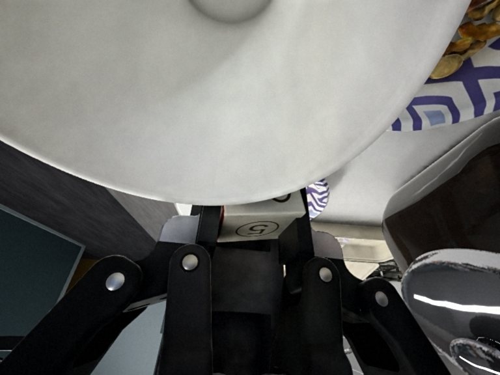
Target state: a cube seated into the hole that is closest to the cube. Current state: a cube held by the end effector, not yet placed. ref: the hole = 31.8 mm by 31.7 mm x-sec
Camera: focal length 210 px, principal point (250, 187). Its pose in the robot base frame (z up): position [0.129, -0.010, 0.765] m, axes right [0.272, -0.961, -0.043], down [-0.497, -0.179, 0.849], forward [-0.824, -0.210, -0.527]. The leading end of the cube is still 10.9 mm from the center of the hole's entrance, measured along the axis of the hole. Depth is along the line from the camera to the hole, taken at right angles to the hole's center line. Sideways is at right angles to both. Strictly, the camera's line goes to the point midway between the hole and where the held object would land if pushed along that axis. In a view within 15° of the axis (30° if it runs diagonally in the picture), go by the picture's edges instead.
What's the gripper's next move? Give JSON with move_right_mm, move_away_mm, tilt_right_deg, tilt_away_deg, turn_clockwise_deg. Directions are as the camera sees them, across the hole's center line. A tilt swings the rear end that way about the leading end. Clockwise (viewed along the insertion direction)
{"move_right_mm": 0.3, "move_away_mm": -0.1, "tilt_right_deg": 0, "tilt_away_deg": 0, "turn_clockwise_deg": 10}
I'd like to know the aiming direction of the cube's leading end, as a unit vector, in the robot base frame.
[-1.00, -0.06, 0.01]
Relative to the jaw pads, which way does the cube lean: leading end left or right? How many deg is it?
left, 0.5 degrees
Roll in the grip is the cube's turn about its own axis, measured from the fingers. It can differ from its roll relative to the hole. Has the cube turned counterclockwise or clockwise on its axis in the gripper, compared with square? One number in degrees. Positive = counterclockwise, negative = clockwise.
10.0
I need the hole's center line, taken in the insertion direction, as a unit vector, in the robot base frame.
[-1.00, -0.07, 0.00]
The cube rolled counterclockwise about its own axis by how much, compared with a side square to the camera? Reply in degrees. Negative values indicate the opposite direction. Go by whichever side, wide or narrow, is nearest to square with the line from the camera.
29.4
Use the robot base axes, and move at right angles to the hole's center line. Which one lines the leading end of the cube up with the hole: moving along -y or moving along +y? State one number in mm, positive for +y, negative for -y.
0
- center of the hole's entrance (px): (242, 219)
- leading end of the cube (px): (245, 211)
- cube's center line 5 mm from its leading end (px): (247, 206)
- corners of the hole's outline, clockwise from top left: (217, 190), (270, 198), (270, 252), (208, 245)
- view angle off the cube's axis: 27.4 degrees
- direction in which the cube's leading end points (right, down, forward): [-0.21, 0.51, 0.83]
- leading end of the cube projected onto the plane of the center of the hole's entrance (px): (241, 219)
